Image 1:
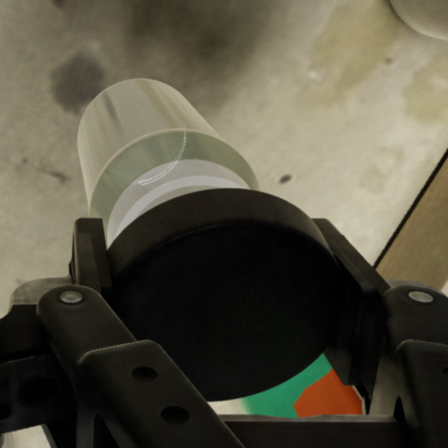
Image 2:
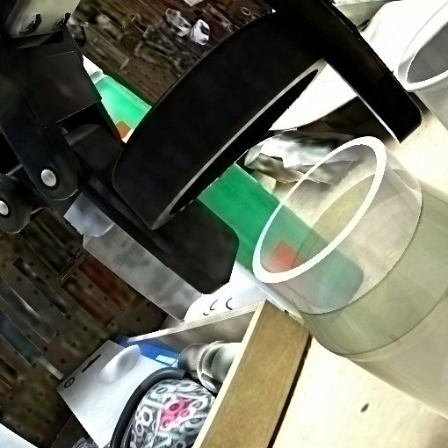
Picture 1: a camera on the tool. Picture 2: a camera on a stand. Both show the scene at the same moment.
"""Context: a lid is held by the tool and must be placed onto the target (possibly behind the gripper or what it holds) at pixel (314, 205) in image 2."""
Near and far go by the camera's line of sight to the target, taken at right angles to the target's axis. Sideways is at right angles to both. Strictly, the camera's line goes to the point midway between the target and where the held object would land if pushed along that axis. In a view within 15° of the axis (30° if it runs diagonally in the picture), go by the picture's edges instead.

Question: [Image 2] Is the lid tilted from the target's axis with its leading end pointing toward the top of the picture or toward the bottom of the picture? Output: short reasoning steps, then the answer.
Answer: Leading end at x=245, y=143
10 mm back along its center line: x=210, y=108
If it were straight, that would be at x=207, y=110
The difference has a component of 4.0 px toward the top of the picture
At about 5.01 px/mm, that's 4.0 / 5.01 = 0.8 mm
Its back end leans asin(0.8 / 10) = 5° that way, so its leading end points toward the bottom of the picture
Final answer: Down

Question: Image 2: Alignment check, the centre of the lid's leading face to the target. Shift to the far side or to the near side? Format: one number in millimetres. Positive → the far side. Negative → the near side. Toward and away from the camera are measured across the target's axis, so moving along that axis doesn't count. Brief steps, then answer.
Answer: Image 2: leading end at x=245, y=143, target at x=314, y=205
Image 1: leading end at x=211, y=284, target at x=194, y=253
Let g be the gap along the axis, d the offset away from image 2's camera, and s the offset downward in image 2
s ≈ -0.1 mm
In image 2 it looks 18.3 mm out along the axis: 0.92 g + 0.38 d = 18.3
In image 1 it looks 7.5 mm out along the axis: 0.48 g + 0.87 d + 0.14 s = 7.5
Solving: g = 21.1 mm, d = -3.0 mm
Final answer: +3.0

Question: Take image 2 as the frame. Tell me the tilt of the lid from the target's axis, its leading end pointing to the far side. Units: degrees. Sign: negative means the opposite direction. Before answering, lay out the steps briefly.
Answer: If it were straight, the lid would be seen about 82° from end-on
It's seen about 94° from end-on
Its back end leans 94 - 82 = 12° to the far side, so its leading end points to the near side
Final answer: -12
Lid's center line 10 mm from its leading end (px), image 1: x=221, y=317
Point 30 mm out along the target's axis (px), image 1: x=226, y=317
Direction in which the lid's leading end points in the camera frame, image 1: [-0.03, -0.56, 0.83]
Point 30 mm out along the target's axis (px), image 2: x=210, y=114
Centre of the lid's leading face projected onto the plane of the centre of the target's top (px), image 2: x=318, y=208
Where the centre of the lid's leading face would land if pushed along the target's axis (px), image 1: x=191, y=243

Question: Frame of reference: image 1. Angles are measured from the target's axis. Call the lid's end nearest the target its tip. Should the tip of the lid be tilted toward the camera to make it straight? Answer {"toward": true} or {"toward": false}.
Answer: {"toward": false}
